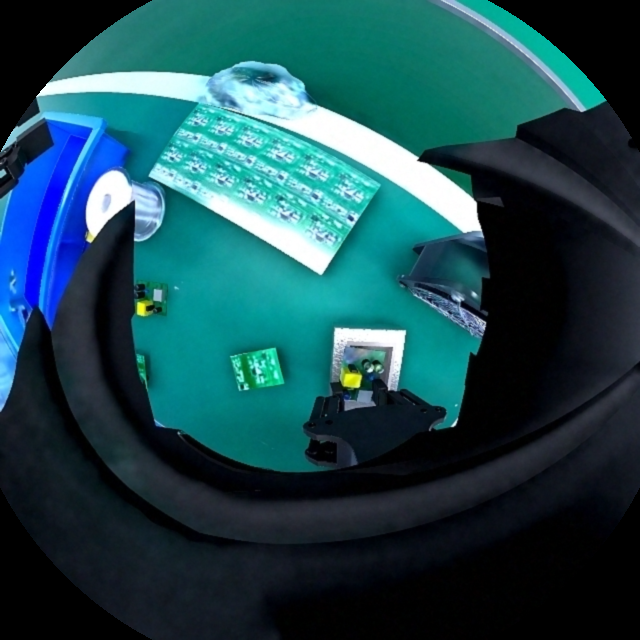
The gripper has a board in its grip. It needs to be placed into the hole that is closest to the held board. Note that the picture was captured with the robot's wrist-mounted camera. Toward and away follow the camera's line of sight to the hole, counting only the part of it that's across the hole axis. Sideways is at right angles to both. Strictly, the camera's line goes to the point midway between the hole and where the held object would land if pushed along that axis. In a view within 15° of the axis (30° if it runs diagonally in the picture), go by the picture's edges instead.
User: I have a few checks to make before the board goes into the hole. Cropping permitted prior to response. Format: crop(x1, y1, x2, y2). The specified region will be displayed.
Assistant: crop(300, 310, 410, 420)
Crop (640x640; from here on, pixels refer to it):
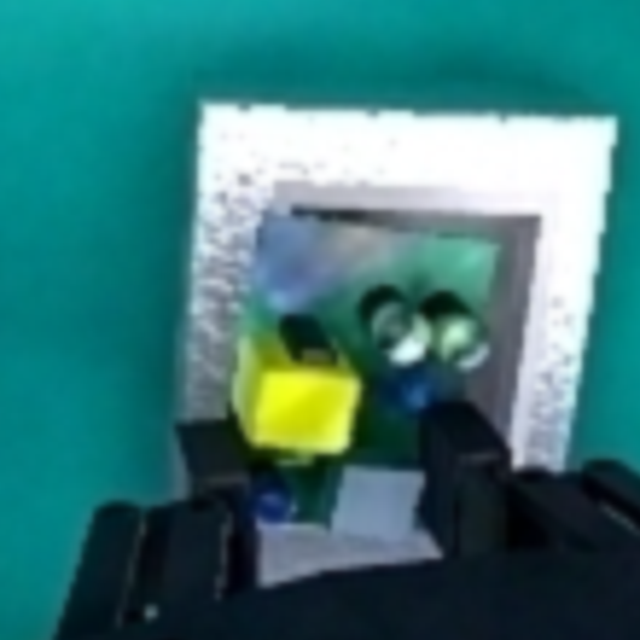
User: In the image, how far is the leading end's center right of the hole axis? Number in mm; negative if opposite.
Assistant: -8.0
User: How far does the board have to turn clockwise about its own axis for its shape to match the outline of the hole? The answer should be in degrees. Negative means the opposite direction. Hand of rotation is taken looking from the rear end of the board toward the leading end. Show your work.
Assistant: Across its leading end, its midline runs from (232, 368) to (463, 389)
Matched to the hole, that would run from (230, 380) to (465, 377)
So it's rolled about 6° clockwise
Answer: -6
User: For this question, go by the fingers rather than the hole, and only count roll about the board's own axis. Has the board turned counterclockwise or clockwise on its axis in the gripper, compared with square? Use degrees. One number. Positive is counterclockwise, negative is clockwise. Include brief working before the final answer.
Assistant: Across its leading end, its midline runs from (232, 368) to (463, 389)
Square in the fingers, that would run from (230, 388) to (466, 369)
So it's rolled about 10° clockwise
Answer: -10
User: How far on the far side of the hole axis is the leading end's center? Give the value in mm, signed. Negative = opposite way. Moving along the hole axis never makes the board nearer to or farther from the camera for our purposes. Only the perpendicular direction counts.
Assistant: -7.8
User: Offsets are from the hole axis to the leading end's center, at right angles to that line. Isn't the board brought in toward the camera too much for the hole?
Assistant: Yes
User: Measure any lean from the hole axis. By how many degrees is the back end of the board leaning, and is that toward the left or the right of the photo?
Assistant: 6°, toward the right.
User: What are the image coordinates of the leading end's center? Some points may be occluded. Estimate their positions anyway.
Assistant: (350, 379)
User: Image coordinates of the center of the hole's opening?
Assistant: (401, 365)
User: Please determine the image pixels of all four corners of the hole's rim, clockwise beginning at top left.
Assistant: (291, 206), (541, 214), (498, 506), (264, 504)
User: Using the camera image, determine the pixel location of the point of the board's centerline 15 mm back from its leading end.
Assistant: (375, 419)
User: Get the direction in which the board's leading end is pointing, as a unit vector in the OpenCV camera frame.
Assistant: [-0.08, -0.16, 0.98]
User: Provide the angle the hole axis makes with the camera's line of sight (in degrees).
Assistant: 26°
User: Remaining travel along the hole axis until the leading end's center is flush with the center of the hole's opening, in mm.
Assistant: 14.3 mm
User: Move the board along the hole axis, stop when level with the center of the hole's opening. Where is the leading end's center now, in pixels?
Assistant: (338, 342)
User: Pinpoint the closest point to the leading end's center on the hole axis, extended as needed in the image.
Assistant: (417, 403)
